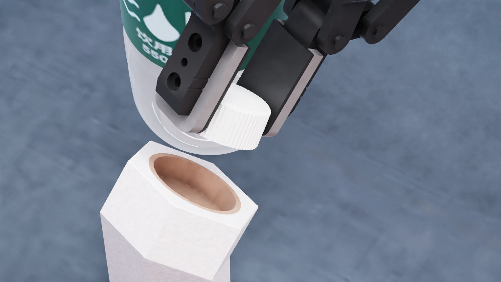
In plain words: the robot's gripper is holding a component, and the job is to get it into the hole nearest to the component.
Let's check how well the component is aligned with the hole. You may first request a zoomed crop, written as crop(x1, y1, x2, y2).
crop(50, 50, 260, 260)
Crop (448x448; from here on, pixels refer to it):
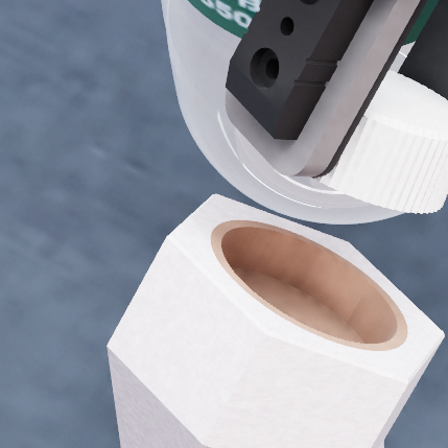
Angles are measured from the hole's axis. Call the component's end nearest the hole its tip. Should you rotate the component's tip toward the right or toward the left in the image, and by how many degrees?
Toward the left, 6°
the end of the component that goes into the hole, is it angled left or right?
right
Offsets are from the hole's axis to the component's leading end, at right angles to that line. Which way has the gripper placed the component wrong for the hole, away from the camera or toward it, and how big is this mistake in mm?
Toward the camera, 4.6 mm.
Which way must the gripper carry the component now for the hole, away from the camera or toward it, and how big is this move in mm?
Away from the camera, 4.6 mm.
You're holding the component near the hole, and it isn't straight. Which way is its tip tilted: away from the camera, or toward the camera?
toward
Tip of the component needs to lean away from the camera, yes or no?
Yes
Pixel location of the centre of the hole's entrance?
(309, 284)
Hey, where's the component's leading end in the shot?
(355, 169)
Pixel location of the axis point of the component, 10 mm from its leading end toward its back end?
(378, 114)
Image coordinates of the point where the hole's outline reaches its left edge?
(223, 235)
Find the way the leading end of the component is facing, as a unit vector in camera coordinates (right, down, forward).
[-0.38, 0.88, 0.28]
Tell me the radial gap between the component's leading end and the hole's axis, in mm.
5.5 mm
